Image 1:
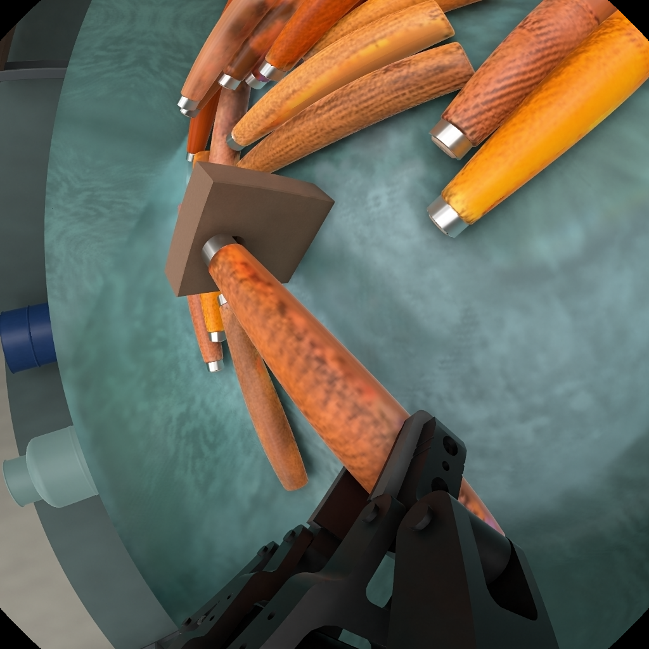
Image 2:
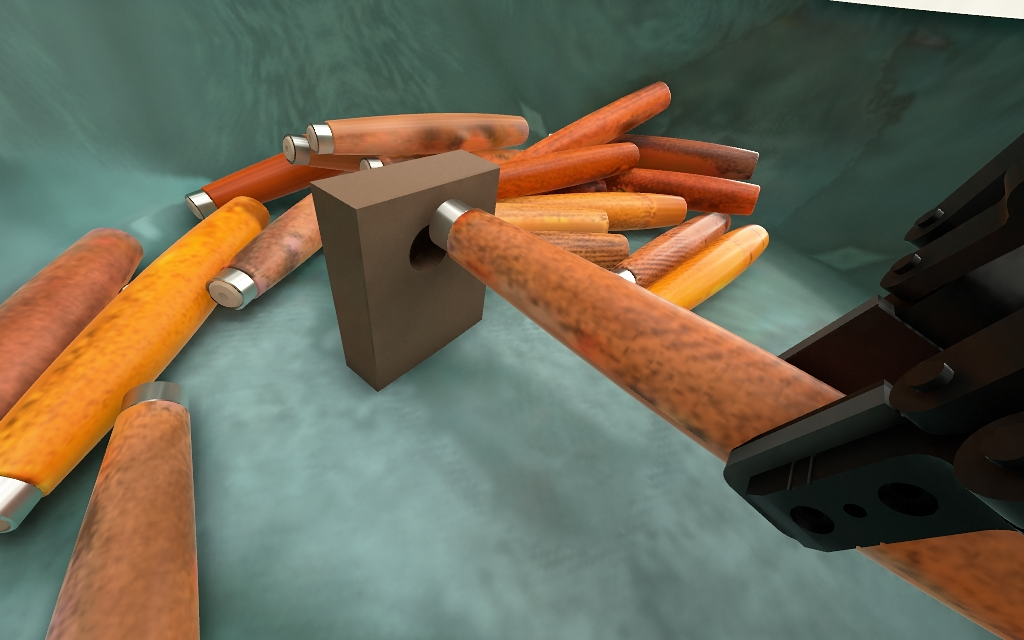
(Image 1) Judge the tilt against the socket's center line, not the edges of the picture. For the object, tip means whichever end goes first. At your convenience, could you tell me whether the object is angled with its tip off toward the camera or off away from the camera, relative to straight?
Toward
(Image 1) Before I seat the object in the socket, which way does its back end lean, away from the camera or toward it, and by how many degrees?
Away from the camera, by 3 degrees.
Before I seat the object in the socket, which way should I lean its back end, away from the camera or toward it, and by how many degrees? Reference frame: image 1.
Toward the camera, by 3 degrees.
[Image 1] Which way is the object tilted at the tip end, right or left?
Left
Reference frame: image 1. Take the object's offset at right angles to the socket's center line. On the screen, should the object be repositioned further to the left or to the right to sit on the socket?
It should be repositioned further to the right.
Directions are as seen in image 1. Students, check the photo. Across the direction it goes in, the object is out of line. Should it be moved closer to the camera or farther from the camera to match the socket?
Farther
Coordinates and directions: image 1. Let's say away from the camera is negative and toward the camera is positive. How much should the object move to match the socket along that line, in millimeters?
-11 mm
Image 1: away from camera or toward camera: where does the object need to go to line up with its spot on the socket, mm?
away from camera, 11 mm
